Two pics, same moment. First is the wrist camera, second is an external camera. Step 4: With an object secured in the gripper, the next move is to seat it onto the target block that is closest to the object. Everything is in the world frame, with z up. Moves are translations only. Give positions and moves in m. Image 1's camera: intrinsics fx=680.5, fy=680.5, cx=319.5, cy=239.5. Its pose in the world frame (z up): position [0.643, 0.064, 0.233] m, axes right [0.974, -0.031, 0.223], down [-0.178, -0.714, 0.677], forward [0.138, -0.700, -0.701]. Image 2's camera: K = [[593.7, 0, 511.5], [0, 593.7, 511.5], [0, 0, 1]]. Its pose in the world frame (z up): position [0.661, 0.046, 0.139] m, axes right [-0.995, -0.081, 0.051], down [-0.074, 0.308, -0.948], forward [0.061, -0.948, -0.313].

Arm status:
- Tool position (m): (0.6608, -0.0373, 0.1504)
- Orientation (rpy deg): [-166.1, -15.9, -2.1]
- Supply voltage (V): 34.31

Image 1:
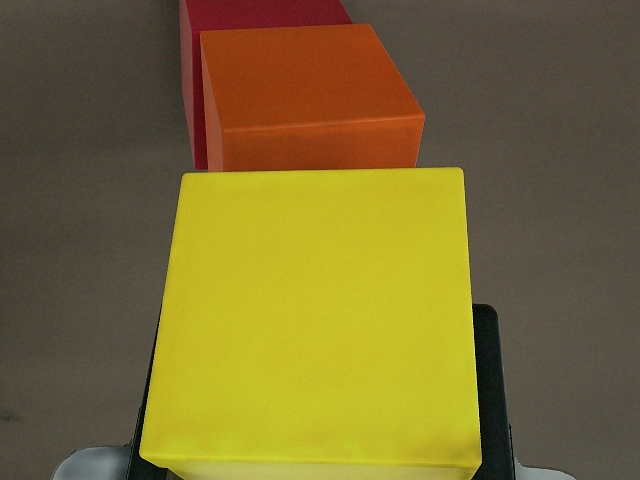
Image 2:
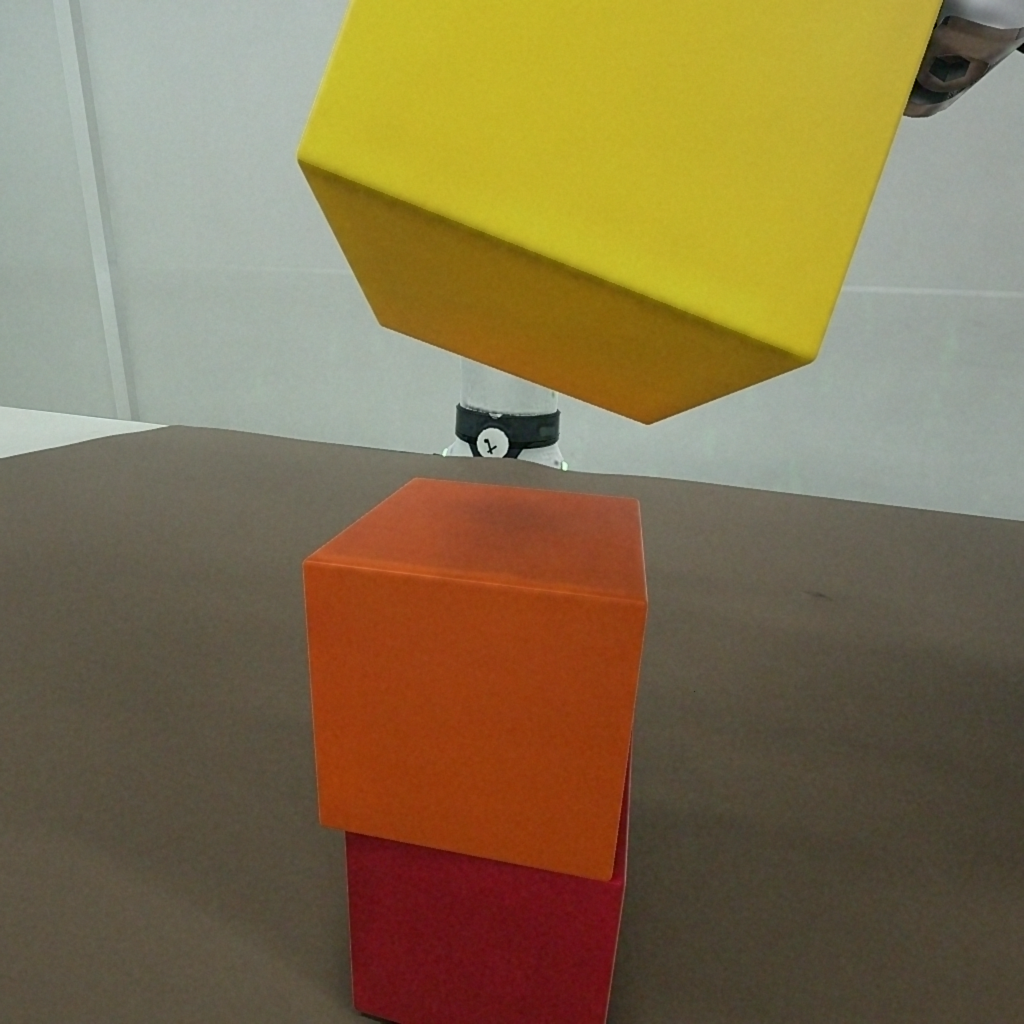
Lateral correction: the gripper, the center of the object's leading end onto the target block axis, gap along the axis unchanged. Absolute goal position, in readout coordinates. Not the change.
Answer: (0.6653, -0.0573, 0.1504)
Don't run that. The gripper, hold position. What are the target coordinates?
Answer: (0.6608, -0.0373, 0.1504)
